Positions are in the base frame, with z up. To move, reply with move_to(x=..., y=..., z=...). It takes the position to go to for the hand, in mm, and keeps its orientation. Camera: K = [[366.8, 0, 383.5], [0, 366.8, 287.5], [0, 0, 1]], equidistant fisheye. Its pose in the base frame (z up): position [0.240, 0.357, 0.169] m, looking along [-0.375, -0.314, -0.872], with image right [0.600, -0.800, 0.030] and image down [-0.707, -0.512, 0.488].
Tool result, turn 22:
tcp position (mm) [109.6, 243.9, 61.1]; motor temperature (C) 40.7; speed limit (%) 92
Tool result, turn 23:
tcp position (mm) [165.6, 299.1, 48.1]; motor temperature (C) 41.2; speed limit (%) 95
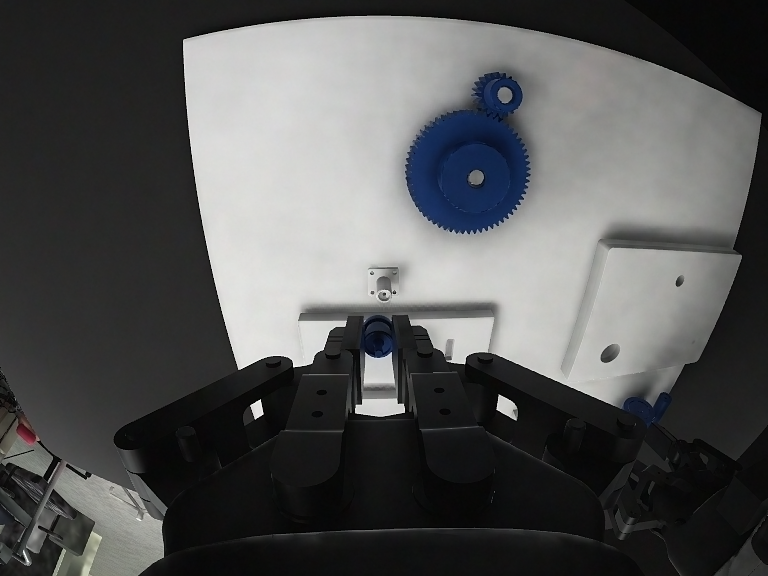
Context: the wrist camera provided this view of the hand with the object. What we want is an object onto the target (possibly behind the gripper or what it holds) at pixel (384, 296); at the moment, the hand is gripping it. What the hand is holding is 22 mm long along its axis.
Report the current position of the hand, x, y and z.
[165.6, 299.1, 48.1]
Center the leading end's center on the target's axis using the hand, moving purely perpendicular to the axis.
move_to(x=168.5, y=296.6, z=48.1)
